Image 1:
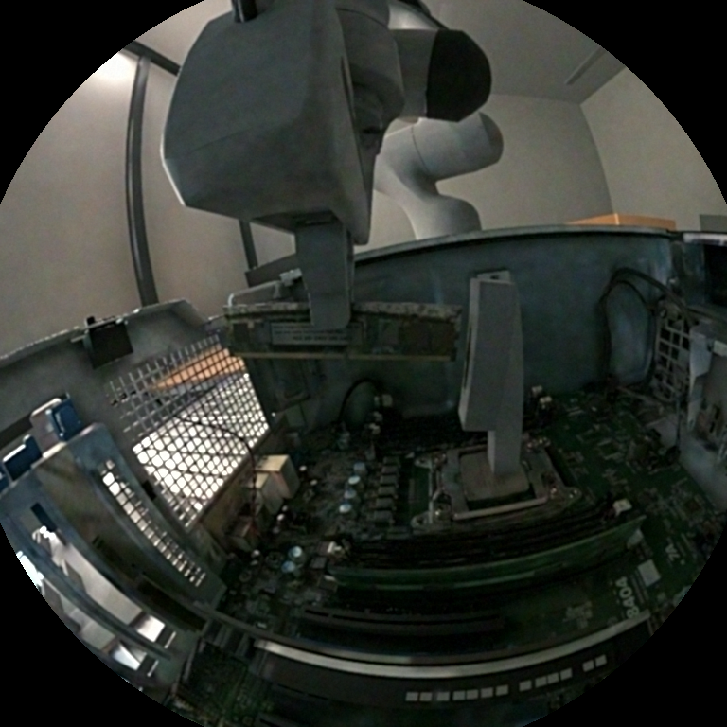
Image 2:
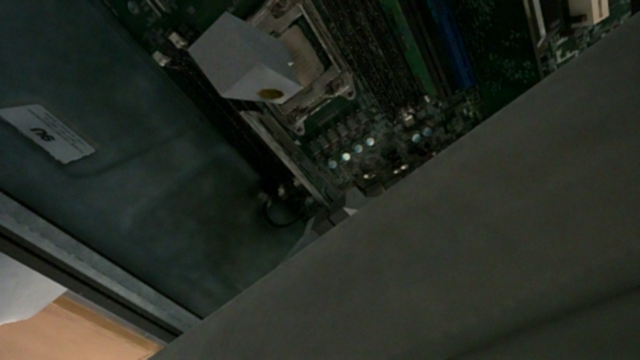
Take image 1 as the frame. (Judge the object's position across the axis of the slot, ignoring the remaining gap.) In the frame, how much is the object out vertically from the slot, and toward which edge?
13 mm, toward the top edge
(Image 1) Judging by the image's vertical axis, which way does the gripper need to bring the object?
Down
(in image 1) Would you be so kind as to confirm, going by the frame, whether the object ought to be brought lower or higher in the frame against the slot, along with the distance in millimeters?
Lower, 13 mm
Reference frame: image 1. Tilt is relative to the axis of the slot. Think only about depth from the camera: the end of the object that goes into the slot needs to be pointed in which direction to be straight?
Toward the camera
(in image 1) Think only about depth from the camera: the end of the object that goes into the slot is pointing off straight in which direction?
Away from the camera
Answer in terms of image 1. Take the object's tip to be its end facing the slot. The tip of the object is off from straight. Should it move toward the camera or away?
toward
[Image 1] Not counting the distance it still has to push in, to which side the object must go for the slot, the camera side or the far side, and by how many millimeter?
To the camera side, 6 mm.
